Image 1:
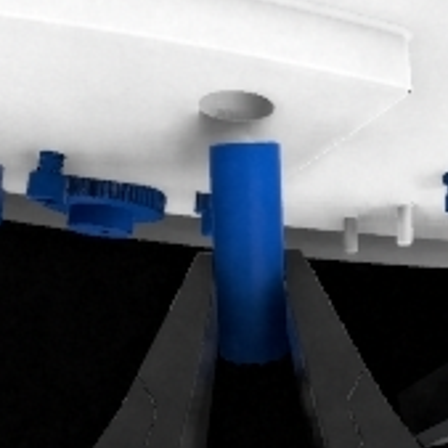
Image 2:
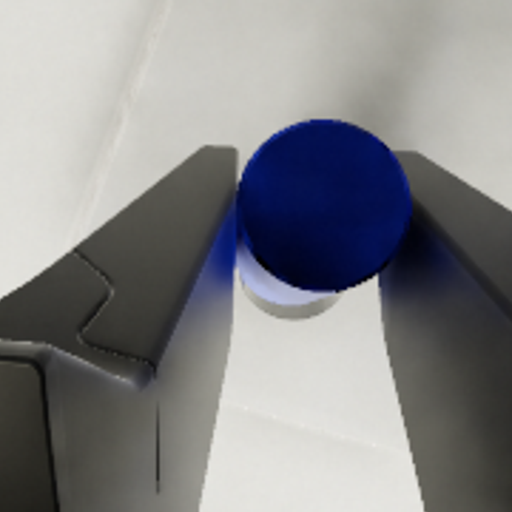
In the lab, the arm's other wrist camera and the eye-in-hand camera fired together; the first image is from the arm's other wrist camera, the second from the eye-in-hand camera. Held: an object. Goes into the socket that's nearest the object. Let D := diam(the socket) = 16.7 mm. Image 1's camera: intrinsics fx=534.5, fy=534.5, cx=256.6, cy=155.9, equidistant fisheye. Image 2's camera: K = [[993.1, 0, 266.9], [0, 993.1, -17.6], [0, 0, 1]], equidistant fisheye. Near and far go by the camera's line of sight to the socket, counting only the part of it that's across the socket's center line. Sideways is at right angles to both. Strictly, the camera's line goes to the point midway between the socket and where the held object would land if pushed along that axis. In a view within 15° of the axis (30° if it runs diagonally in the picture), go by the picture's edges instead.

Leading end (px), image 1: (244, 143)
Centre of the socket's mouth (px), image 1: (236, 107)
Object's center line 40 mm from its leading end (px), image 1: (252, 316)
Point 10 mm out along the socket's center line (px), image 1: (233, 149)
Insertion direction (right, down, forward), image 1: [0.04, -0.95, 0.31]
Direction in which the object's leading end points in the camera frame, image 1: [-0.04, -1.00, 0.00]
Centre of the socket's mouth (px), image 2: (297, 265)
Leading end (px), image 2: (291, 248)
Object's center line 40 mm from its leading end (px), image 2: (316, 215)
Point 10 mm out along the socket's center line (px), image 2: (307, 283)
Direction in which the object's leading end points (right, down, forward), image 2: [-0.04, 0.34, 0.94]
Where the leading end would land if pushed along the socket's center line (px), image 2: (284, 237)
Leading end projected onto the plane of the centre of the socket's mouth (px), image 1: (245, 114)

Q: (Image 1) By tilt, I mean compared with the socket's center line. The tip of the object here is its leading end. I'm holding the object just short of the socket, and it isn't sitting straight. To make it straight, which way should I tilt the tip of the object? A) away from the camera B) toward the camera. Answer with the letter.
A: A

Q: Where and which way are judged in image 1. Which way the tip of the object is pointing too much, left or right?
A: It points too much to the left.

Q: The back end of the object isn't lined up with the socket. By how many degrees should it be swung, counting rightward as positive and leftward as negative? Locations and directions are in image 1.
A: -6°

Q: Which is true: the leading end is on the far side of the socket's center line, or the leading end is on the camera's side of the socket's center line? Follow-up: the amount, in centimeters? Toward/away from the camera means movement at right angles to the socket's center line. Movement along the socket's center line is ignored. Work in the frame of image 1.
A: Far side, 0.4 cm

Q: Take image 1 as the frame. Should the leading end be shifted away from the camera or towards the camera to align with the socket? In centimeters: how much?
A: Towards, 0.4 cm

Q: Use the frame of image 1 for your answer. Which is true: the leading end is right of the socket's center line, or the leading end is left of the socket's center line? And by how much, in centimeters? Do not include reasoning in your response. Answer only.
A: Right, 0.2 cm
